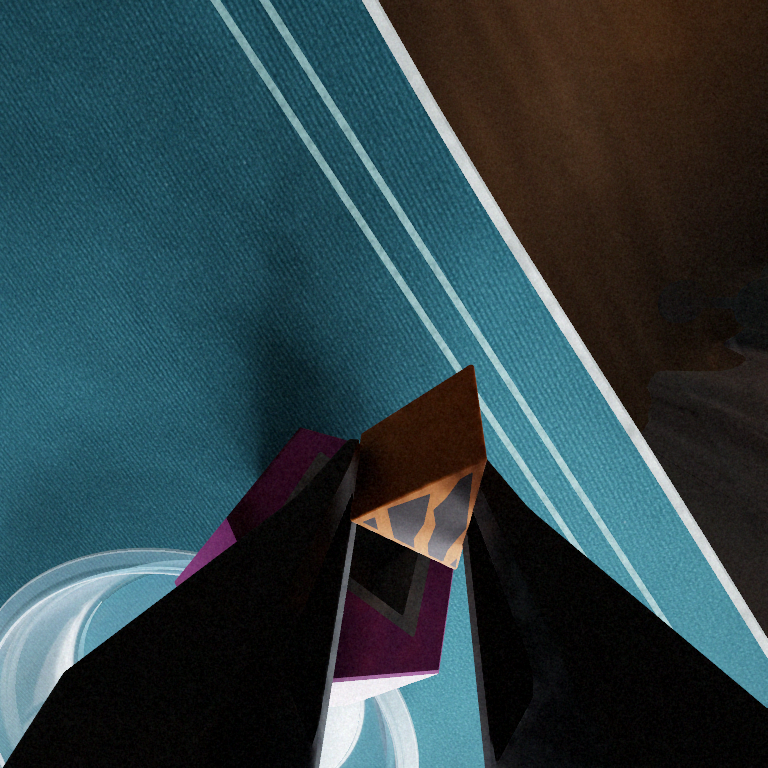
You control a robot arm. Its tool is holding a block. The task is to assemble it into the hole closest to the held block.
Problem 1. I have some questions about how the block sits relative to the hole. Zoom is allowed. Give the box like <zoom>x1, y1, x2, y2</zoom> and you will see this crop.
<zoom>230, 338, 660, 768</zoom>
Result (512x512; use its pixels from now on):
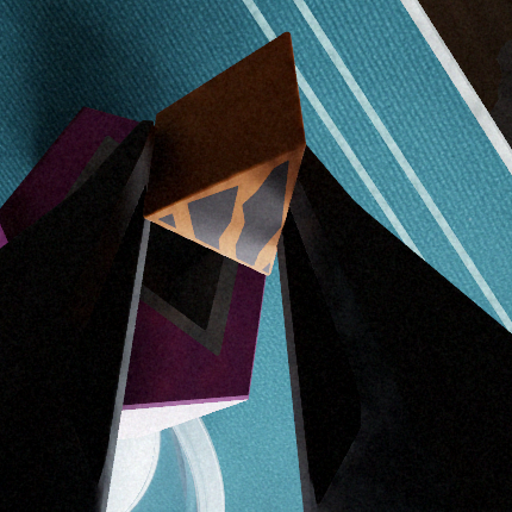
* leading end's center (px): (211, 194)
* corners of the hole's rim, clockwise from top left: (116, 152), (228, 239), (206, 331), (69, 229)
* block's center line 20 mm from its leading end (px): (274, 167)
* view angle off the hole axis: 41°
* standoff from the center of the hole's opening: 19.9 mm
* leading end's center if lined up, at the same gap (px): (201, 201)
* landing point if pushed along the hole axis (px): (167, 228)

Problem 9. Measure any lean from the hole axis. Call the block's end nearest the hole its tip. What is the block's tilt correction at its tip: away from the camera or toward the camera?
The tip needs 2° away from the camera.

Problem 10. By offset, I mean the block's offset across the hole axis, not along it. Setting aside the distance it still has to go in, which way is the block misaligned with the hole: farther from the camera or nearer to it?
Farther

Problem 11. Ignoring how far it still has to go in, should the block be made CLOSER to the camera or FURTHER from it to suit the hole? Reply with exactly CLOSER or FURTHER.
CLOSER

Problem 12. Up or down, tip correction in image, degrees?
Down 10°

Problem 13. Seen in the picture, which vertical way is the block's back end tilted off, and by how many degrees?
Down, 10°

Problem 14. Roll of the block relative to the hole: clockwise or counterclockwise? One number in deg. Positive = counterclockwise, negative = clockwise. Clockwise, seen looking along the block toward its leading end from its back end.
+20

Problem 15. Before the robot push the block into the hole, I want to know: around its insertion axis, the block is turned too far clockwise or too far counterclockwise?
Too far counterclockwise
